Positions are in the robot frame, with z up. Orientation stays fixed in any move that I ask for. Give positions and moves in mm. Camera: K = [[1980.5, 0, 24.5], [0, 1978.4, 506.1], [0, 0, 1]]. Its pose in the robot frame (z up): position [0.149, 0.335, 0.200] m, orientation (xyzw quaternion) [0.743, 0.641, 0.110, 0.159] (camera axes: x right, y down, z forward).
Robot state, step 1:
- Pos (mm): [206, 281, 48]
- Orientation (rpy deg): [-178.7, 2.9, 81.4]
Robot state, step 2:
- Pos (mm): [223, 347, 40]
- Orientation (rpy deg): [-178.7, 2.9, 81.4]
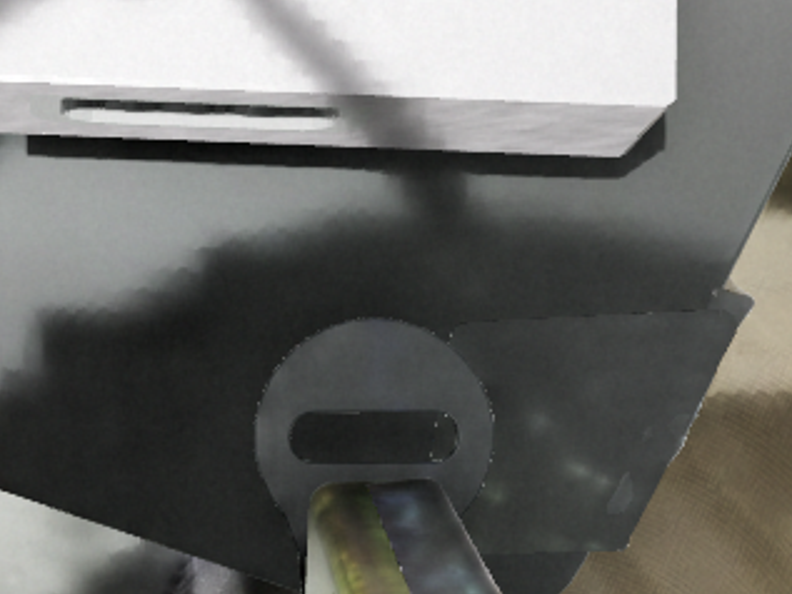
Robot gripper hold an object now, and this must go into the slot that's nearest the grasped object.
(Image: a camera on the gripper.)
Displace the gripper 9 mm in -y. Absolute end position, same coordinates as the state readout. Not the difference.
[223, 338, 40]
